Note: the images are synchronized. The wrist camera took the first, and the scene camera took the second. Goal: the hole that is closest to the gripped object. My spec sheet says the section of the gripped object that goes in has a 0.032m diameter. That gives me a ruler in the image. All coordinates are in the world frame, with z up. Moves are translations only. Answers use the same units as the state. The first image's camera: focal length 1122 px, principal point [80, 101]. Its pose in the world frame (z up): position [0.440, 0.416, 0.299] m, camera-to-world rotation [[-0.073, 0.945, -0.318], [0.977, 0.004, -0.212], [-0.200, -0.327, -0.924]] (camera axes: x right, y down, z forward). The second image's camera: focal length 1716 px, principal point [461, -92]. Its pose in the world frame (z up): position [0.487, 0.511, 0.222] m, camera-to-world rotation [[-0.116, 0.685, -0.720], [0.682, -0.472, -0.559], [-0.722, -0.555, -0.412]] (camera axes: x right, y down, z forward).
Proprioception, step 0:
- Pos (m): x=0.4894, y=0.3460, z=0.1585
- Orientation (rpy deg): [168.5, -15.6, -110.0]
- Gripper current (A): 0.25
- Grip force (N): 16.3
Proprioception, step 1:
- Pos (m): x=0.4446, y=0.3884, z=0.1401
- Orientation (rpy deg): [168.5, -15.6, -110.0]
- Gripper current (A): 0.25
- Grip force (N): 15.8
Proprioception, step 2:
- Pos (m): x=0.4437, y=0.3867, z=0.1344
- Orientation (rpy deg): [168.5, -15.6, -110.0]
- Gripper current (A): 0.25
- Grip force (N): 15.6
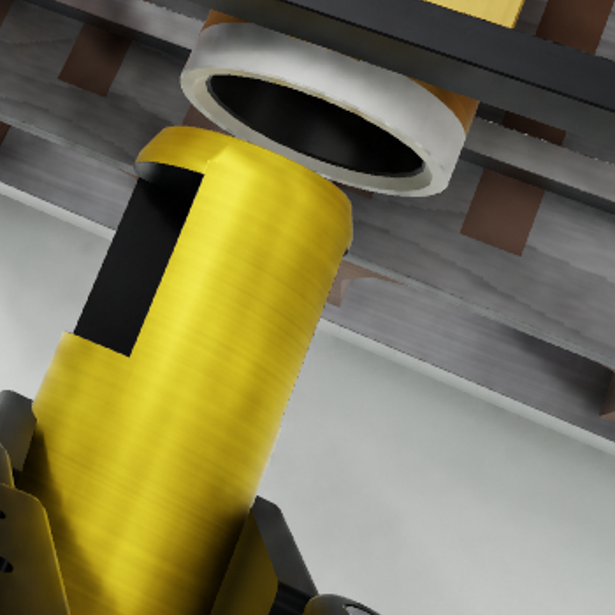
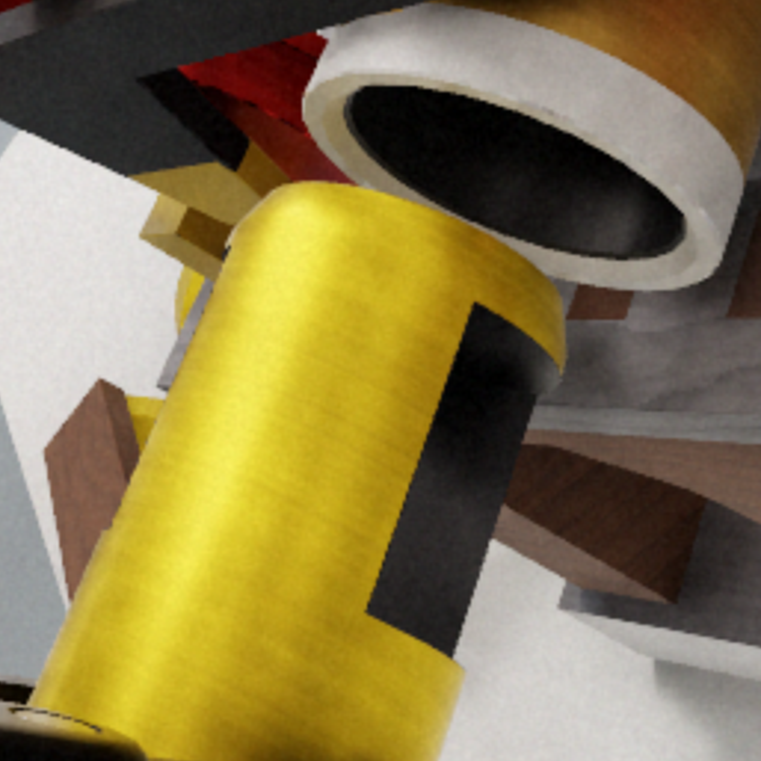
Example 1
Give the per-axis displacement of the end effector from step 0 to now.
x=-0.0457, y=0.0407, z=-0.0241
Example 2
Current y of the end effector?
0.3867
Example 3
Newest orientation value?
[168.5, -15.6, -110.0]
